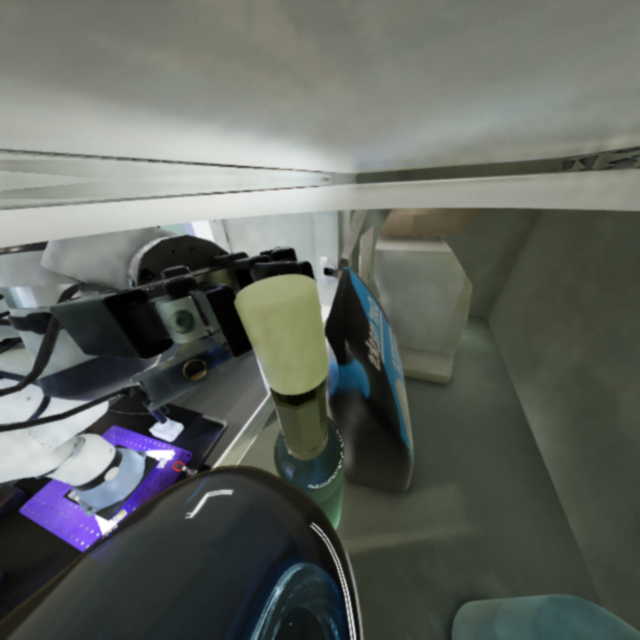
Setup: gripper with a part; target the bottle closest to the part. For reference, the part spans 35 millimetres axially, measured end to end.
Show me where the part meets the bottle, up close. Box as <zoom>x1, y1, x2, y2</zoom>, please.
<zoom>190, 250, 410, 470</zoom>
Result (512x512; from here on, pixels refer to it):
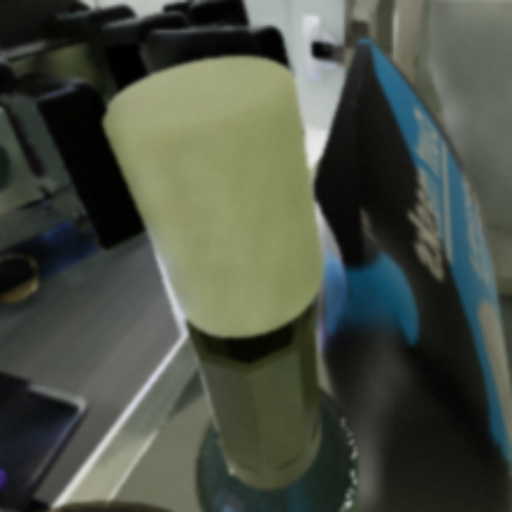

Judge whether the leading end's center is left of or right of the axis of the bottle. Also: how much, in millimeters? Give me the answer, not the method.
1.3 mm right

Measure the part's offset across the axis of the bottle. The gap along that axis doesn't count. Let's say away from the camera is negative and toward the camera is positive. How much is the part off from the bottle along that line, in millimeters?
-4.7 mm

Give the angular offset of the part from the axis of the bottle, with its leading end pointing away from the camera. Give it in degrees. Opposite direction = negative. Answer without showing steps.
-3

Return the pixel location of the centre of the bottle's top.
[249, 314]

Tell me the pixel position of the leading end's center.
[251, 278]

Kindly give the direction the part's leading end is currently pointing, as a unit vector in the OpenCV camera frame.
[0.13, 0.85, 0.52]

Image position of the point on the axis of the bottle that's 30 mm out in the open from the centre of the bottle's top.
[222, 158]

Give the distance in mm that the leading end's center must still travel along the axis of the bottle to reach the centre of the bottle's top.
3.0 mm

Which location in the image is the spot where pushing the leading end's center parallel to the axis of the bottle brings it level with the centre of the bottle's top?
[253, 290]
